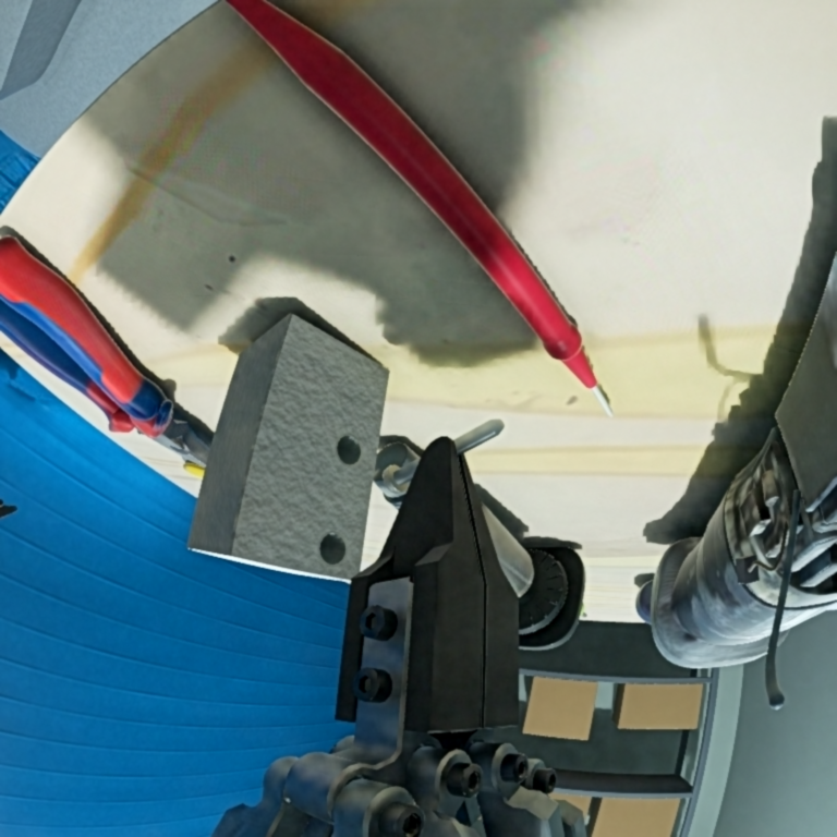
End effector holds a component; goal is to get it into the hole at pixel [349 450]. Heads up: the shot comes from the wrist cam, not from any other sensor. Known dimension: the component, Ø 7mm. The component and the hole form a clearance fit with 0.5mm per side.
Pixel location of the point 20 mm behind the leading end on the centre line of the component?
[456, 447]
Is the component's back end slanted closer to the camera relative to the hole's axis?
No
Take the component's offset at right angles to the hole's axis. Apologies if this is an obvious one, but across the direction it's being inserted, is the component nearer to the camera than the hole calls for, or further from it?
nearer
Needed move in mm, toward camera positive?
-2 mm
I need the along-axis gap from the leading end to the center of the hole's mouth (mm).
15
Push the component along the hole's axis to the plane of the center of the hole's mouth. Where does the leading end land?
[351, 488]
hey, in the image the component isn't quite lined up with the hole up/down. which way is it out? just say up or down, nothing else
down
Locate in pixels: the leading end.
[389, 482]
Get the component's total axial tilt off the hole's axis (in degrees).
19
